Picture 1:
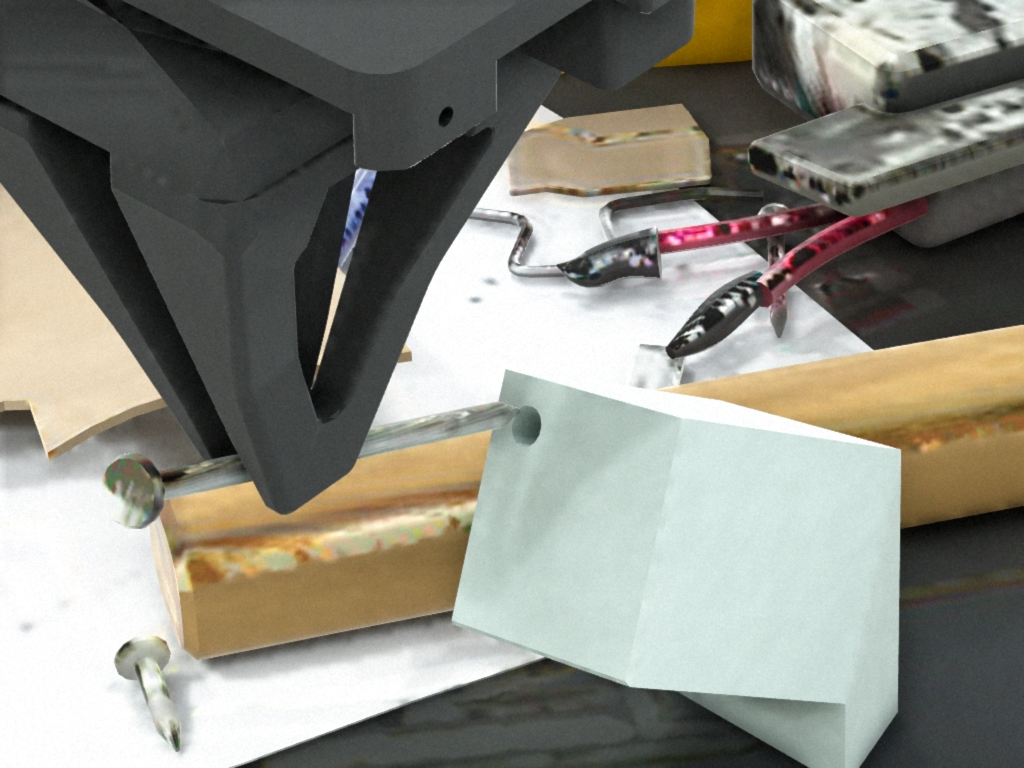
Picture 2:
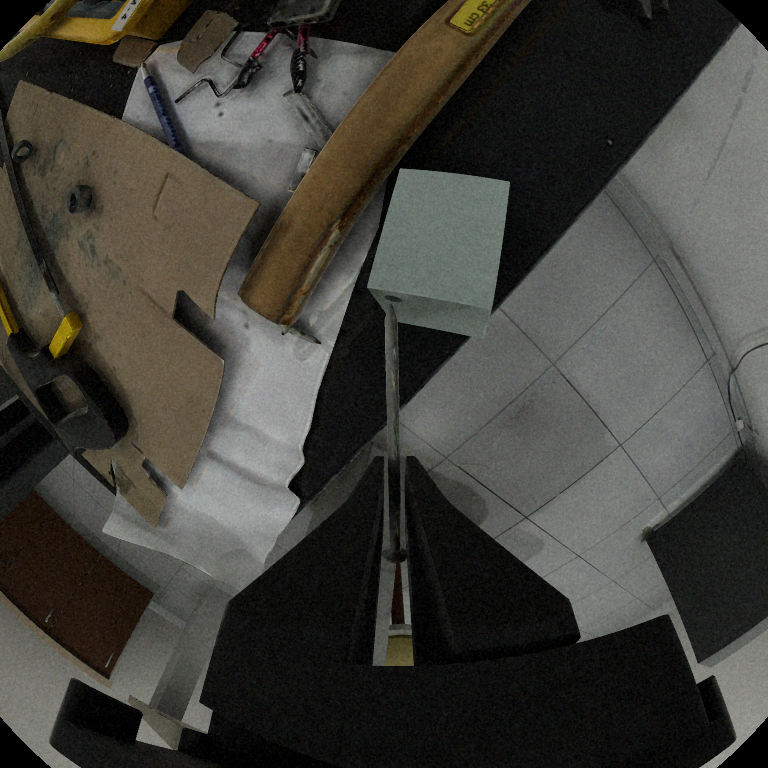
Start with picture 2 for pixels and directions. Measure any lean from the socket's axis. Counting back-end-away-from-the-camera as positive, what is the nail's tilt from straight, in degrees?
7 degrees
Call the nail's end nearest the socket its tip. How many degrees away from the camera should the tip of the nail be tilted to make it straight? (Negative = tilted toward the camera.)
7°
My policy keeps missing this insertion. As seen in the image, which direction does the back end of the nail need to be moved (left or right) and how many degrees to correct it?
Left, 15 degrees
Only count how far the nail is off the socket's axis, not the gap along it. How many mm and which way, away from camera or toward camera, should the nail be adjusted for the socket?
2 mm away from the camera.
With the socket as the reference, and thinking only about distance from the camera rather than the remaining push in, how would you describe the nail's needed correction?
Further from the camera
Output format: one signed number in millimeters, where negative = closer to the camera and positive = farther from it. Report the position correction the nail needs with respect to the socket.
2
